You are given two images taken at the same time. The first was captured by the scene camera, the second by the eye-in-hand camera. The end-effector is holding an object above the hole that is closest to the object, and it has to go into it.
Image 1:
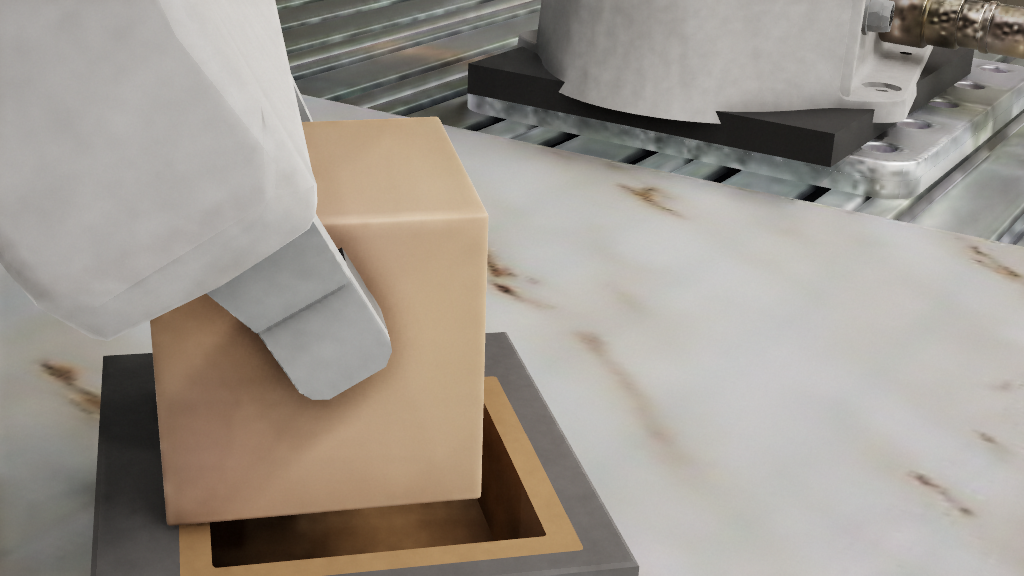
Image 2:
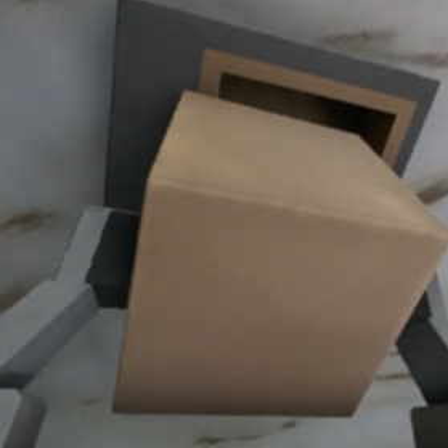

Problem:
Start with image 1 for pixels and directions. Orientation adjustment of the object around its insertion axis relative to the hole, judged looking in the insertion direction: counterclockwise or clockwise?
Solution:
counterclockwise
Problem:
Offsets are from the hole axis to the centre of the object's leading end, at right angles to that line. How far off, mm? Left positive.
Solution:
9.1 mm
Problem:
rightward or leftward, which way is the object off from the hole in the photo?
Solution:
leftward
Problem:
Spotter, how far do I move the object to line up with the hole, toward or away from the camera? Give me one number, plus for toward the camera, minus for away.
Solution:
+11.1 mm
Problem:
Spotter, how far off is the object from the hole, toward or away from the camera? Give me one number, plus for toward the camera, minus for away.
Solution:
-11.1 mm
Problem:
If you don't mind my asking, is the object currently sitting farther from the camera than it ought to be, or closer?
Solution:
farther
